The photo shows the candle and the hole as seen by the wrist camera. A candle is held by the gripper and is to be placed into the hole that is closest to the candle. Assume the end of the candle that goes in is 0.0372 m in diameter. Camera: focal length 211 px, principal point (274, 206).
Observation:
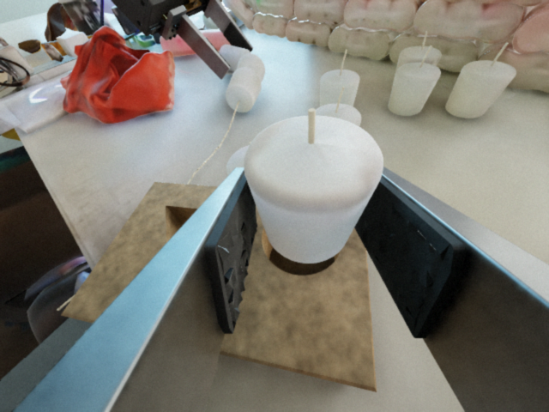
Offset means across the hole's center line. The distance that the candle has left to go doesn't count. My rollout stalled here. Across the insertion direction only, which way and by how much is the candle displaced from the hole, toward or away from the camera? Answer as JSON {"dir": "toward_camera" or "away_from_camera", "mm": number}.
{"dir": "toward_camera", "mm": 3.0}
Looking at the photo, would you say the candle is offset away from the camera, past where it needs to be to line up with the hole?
No
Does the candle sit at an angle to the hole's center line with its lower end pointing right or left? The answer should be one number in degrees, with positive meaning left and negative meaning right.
+1
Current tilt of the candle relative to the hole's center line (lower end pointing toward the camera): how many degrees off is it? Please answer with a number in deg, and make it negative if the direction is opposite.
+1
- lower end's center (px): (306, 226)
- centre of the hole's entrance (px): (301, 235)
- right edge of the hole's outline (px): (342, 236)
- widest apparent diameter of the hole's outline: 81 px
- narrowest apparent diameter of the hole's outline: 71 px
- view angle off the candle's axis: 32°
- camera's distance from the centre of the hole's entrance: 10.3 cm
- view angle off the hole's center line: 29°
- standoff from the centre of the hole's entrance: 13.2 mm
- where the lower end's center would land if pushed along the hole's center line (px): (305, 241)
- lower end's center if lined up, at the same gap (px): (300, 220)
